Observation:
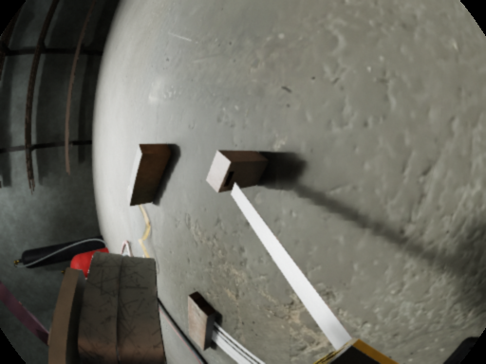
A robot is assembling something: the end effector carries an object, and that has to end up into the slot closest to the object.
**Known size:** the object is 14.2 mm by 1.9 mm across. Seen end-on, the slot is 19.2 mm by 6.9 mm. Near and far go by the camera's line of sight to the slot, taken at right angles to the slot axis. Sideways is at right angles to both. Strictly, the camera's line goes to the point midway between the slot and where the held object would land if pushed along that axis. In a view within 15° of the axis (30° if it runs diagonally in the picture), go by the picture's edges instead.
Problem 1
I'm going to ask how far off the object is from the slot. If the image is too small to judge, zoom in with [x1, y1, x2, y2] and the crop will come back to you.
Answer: [190, 140, 290, 240]
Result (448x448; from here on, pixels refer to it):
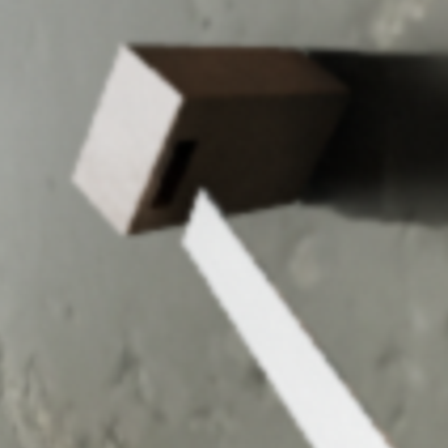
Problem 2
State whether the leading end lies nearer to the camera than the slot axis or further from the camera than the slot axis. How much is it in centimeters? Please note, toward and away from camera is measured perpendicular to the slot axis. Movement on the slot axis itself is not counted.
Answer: further, 0.6 cm
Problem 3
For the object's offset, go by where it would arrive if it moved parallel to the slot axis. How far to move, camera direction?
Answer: 6 mm toward the camera.
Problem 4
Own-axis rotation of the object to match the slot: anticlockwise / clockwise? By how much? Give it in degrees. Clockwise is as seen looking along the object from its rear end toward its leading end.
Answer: Unclear from this view: somewhere between 21 deg clockwise and 9 deg anticlockwise. I'd look again from closer, or from another side.
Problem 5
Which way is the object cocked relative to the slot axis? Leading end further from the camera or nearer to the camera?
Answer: further
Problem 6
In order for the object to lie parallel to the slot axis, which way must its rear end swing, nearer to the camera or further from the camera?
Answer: further
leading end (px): (195, 216)
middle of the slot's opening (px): (173, 174)
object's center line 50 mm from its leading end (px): (285, 349)
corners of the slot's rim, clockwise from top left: (177, 140), (199, 138), (169, 206), (148, 209)
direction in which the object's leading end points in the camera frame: [-0.38, -0.47, 0.80]
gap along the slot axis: 0.9 cm
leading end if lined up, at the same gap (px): (196, 196)
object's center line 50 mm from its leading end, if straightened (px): (346, 364)
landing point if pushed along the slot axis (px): (172, 194)
